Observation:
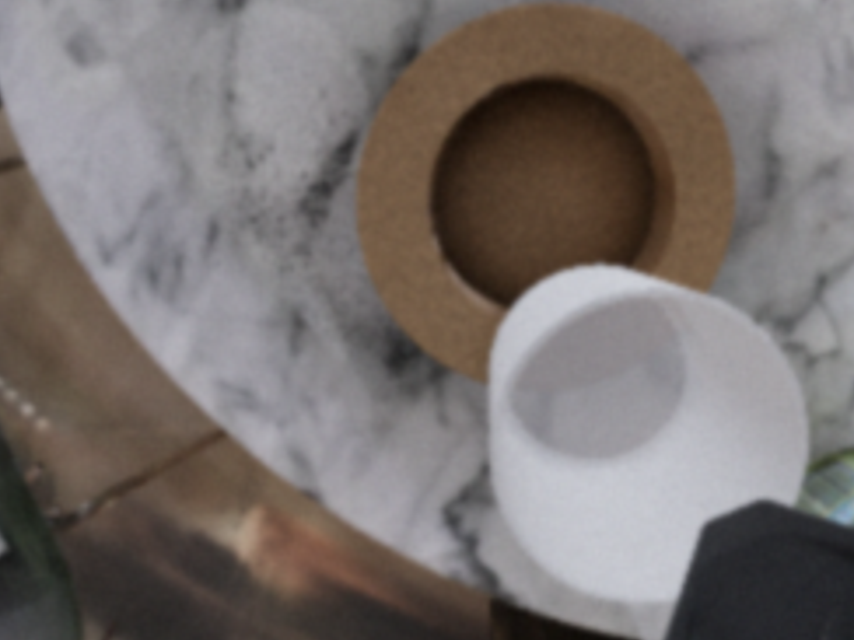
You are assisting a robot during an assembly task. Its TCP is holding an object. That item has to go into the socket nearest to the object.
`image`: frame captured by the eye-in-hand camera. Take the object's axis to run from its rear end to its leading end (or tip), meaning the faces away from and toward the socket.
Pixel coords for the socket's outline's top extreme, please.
(553, 71)

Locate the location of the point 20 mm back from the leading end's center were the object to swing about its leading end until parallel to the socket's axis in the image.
(627, 410)

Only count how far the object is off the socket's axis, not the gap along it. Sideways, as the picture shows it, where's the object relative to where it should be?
Too far right

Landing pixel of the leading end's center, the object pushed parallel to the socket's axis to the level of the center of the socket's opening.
(593, 367)

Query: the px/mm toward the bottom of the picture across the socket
5.1

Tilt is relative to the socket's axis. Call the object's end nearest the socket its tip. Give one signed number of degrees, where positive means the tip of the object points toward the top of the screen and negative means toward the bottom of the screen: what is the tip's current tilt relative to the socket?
-7

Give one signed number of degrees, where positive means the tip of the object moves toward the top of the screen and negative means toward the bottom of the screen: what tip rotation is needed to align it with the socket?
7

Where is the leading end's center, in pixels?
(597, 372)

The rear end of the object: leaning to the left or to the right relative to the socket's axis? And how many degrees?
left, 5°

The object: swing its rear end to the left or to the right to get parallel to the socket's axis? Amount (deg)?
right, 5°

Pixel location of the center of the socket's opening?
(557, 202)

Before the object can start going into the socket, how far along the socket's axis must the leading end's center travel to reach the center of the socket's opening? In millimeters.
Can't tell exactly when looking along the axis: roughly 0 to 11 mm. A side view would settle it.

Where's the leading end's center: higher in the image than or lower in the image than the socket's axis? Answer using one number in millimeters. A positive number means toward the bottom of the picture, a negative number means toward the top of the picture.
35

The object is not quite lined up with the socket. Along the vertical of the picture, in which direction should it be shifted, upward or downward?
Upward
